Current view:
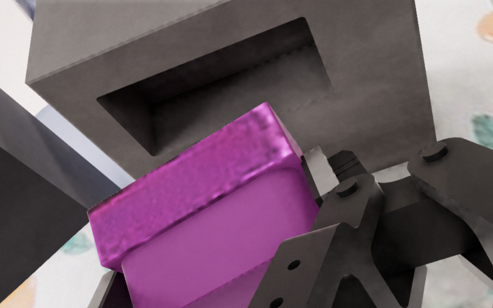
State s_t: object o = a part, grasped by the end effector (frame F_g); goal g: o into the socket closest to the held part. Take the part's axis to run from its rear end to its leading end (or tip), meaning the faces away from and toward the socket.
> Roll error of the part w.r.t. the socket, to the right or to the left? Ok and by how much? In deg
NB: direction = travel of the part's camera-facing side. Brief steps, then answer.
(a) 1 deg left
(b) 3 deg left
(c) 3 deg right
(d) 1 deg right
Across its leading end, its midline runs from (115, 226) to (284, 125)
Matched to the socket, that would run from (113, 224) to (285, 127)
So it's rolled about 3° to the left
So: b

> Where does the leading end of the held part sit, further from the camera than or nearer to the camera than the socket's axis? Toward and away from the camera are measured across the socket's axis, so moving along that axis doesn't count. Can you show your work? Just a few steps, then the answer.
Leading end at (197, 177), socket at (218, 95)
Gap along the axis ≈ 19.9 mm
Pushed straight in, it lands at (192, 128)
Its miss has a component of 29.6 px further from the camera
Scale that way ≈ 1.99 px/mm
Offset = 29.6 / 1.99 = 14.9 mm
So: further

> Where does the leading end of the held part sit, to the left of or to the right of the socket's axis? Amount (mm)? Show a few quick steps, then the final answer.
Leading end at (197, 177), socket at (218, 95)
Gap along the axis ≈ 19.9 mm
Pushed straight in, it lands at (192, 128)
Its miss has a component of 29.4 px to the left
Scale that way ≈ 3.06 px/mm
Offset = 29.4 / 3.06 = 9.6 mm
So: 9.6 mm left

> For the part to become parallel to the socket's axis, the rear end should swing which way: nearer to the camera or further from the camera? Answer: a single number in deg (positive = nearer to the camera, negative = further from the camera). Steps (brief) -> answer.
If it were straight, the part would be seen about 57° from end-on
It's seen about 58° from end-on
Its rear end leans 58 - 57 = 1° further from the camera, so its leading end points nearer to the camera
So: 1

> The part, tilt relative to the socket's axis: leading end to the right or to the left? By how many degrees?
14 deg left

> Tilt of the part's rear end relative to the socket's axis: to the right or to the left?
right
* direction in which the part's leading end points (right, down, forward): [-0.36, -0.78, 0.52]
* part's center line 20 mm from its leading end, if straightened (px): (202, 233)
